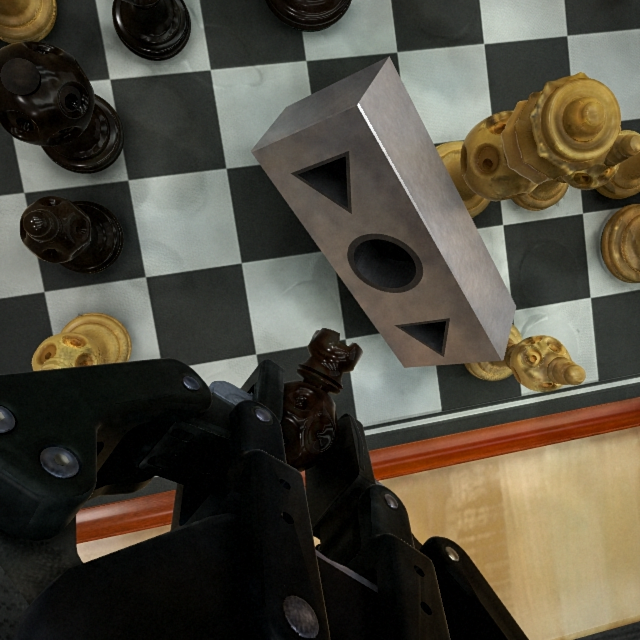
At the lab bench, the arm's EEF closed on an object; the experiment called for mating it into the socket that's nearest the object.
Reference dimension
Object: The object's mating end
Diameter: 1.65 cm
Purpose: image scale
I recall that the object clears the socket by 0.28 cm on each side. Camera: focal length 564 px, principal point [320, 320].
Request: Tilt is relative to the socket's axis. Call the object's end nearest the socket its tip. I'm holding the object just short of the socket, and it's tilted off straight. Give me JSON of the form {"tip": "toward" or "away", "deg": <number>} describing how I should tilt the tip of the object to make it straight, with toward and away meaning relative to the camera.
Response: {"tip": "away", "deg": 19.1}
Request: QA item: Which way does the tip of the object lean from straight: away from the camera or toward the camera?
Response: The tip leans 19.1° toward the camera.
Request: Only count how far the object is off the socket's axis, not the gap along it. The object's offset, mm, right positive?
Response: -2.6 mm
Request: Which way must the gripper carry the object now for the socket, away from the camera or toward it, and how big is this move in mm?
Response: Toward the camera, 5.3 mm.
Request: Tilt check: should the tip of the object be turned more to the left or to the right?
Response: left
